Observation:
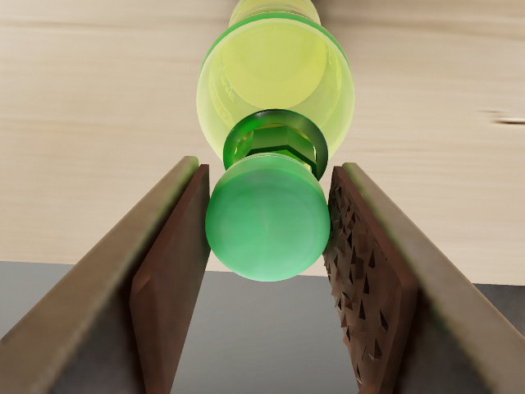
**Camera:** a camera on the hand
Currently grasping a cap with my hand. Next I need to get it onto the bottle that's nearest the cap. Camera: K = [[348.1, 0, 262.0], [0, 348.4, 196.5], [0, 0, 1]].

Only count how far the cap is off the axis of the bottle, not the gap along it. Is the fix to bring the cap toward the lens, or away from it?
Toward the lens, 3.3 mm.
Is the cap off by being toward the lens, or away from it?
Away from the lens, 3.3 mm.
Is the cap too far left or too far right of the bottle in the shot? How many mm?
Left, 2.0 mm
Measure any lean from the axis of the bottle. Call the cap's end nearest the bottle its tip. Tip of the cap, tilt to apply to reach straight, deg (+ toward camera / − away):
13°
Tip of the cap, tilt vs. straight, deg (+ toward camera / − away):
-13°
